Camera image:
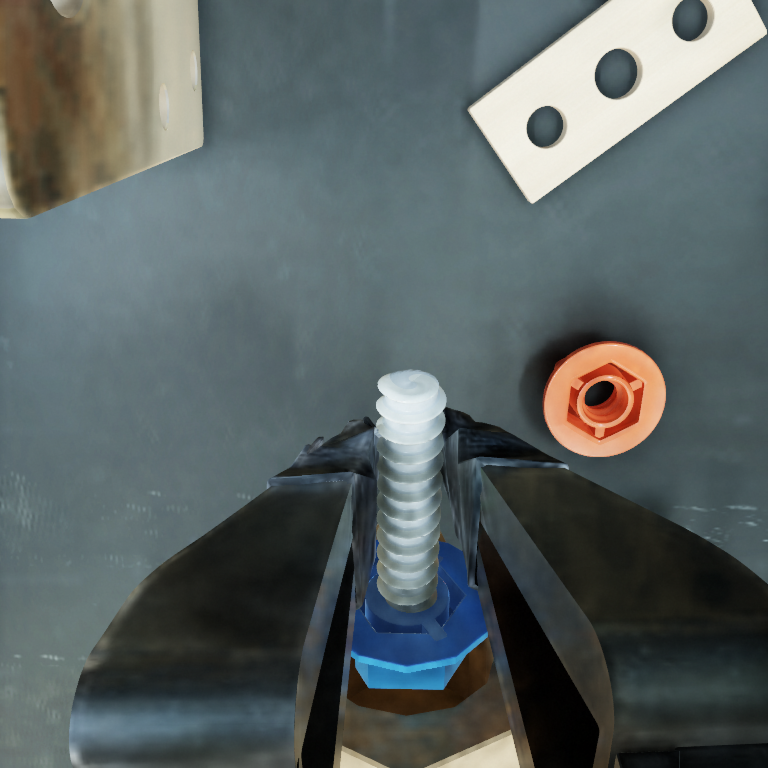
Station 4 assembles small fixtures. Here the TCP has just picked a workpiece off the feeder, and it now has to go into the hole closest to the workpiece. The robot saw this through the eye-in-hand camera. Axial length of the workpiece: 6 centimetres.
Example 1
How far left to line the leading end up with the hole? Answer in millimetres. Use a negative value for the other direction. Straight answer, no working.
-0.2

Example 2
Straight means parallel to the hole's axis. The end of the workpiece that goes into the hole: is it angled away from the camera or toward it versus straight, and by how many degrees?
Away from the camera, 10°

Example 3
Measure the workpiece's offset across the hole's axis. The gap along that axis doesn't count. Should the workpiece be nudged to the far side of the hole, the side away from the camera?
Yes

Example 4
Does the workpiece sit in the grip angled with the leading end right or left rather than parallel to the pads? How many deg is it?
left, 1 degree

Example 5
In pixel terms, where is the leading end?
(405, 641)

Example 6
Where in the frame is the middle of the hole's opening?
(406, 651)

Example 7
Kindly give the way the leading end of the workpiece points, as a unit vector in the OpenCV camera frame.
[0.00, 0.86, 0.51]

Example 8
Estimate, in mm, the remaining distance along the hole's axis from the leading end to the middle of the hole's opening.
3.9 mm

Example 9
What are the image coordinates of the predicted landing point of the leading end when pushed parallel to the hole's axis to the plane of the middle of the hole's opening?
(406, 657)
